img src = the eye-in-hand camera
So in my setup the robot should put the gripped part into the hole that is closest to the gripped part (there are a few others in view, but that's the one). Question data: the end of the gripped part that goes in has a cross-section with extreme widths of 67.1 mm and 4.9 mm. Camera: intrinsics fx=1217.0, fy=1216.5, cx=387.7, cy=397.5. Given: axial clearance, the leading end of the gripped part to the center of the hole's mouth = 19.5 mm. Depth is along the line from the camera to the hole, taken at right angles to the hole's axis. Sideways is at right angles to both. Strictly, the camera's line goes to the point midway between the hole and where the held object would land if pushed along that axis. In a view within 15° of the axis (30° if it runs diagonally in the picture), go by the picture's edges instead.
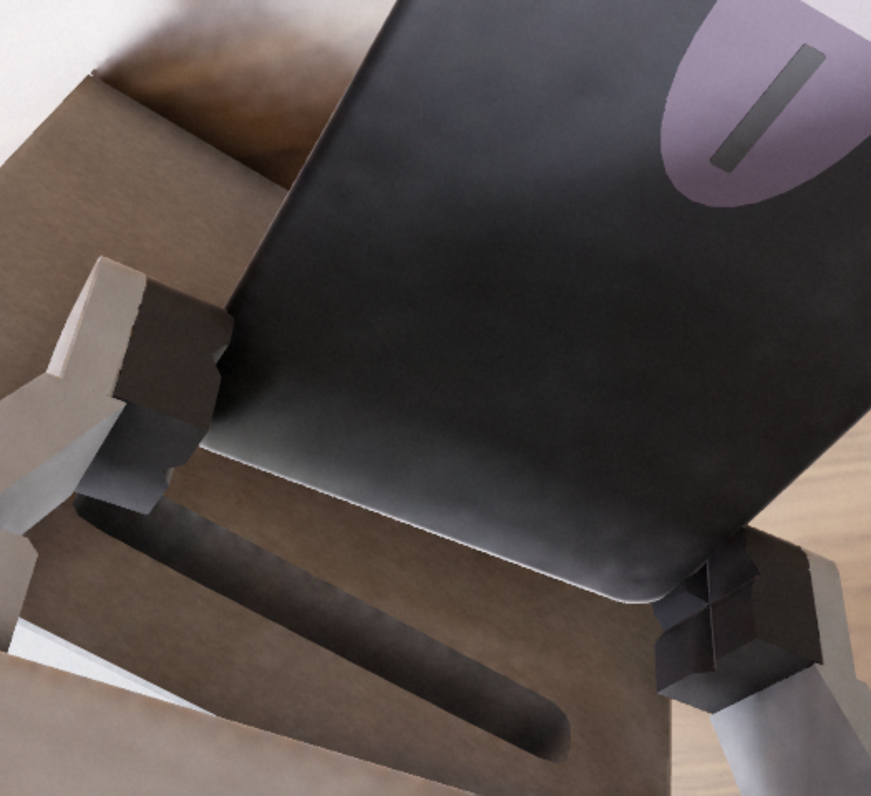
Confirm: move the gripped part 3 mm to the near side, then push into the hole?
No. Twist the gripped part 11 degrees clockwise, as seen from its back end. Then make that move, and push it straight in.
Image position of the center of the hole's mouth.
(335, 619)
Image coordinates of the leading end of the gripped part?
(422, 522)
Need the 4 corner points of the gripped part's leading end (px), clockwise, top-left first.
(181, 420), (633, 589), (638, 613), (176, 445)
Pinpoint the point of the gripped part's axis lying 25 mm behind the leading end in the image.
(535, 384)
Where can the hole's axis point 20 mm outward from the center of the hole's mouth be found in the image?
(412, 530)
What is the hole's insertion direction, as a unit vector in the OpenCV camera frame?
[-0.48, 0.63, 0.61]
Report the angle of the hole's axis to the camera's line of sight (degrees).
43
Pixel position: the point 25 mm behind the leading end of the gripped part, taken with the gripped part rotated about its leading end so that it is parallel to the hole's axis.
(538, 389)
